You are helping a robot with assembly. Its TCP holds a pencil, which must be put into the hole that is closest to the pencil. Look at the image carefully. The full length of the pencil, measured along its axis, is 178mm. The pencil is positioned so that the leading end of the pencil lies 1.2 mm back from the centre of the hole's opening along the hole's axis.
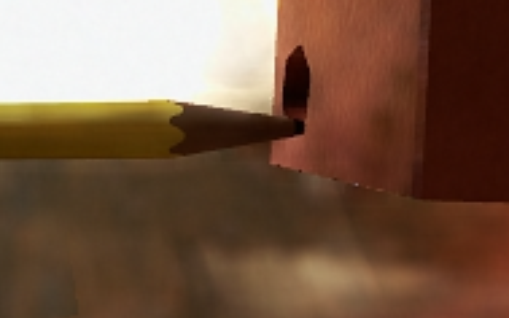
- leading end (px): [305, 127]
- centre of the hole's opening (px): [295, 89]
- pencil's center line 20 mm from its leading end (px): [142, 129]
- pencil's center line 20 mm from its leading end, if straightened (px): [144, 122]
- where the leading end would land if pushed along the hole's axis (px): [315, 127]
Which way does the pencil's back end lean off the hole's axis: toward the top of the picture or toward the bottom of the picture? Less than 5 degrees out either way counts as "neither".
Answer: neither
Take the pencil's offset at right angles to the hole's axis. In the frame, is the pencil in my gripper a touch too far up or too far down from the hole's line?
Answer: down
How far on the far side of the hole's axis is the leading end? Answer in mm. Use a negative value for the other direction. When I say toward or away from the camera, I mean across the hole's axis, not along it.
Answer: -8.6
